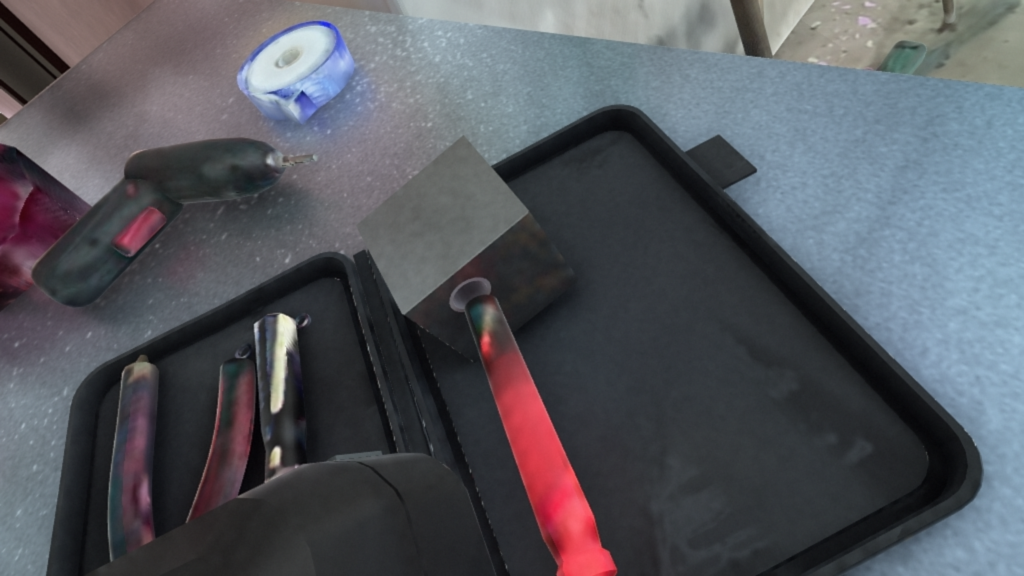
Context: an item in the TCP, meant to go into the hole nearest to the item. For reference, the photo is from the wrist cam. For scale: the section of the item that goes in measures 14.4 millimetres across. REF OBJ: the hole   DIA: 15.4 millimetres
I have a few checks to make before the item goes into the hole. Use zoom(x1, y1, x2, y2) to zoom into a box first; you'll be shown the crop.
zoom(360, 230, 590, 460)
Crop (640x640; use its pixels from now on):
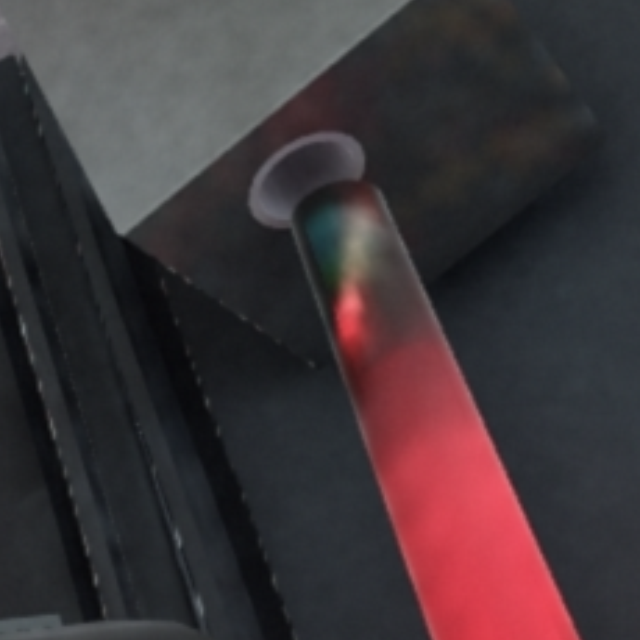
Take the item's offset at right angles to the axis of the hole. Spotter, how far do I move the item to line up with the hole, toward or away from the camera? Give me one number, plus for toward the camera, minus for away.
-8 mm
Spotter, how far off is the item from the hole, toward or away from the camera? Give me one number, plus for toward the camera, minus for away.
+8 mm
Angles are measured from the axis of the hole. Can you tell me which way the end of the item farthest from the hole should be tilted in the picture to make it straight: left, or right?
Right
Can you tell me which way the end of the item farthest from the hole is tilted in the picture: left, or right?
Left
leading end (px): (336, 212)
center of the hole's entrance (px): (307, 181)
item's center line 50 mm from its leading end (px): (463, 532)
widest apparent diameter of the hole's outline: 106 px
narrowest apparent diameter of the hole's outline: 66 px
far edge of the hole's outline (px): (325, 208)
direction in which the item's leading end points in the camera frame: [-0.33, -0.73, 0.60]
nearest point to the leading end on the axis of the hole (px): (348, 244)
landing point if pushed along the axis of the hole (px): (294, 147)
